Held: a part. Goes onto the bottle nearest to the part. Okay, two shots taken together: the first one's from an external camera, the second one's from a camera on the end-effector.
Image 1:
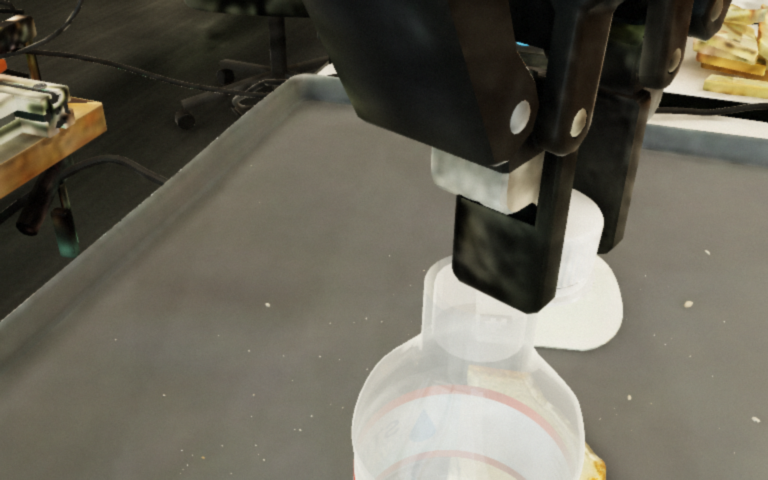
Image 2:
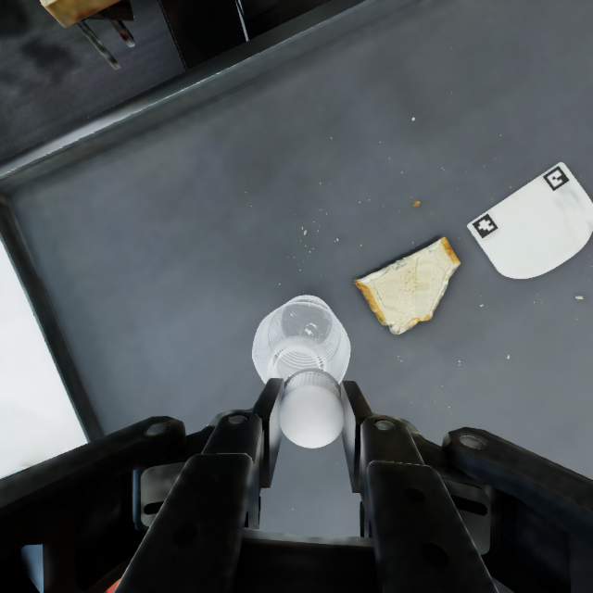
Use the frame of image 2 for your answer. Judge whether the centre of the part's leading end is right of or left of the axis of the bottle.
right
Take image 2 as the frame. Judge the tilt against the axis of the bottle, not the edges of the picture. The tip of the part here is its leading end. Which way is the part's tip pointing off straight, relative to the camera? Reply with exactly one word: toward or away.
toward
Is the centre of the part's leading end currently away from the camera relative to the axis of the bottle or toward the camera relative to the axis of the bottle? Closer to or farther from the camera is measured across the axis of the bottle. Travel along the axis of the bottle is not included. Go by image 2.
away
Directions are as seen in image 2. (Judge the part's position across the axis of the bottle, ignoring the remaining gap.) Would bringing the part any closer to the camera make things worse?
No
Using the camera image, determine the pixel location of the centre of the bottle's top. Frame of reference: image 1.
x=483, y=285
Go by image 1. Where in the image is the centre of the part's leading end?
x=532, y=269
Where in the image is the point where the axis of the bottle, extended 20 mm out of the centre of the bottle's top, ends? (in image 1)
x=491, y=210
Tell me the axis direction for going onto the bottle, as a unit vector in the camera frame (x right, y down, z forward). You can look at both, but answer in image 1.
[-0.02, 0.83, 0.55]
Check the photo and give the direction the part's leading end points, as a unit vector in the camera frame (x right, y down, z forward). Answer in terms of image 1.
[-0.05, 0.82, 0.57]
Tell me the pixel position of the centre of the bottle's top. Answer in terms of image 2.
x=296, y=375
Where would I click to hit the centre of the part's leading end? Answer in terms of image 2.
x=311, y=397
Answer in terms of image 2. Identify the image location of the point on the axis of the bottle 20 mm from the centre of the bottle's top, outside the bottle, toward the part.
x=292, y=392
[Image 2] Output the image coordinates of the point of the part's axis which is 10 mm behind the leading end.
x=311, y=409
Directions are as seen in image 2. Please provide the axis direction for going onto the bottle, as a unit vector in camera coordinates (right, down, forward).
[0.06, -0.04, 1.00]
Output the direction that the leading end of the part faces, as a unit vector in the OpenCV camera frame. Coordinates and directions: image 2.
[0.06, -0.08, 0.99]
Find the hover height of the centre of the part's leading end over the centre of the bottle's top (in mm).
4.7
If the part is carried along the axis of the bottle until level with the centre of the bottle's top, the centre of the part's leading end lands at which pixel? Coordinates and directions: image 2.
x=311, y=393
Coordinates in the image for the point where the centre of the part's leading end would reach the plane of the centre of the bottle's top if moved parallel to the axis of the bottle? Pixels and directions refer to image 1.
x=529, y=286
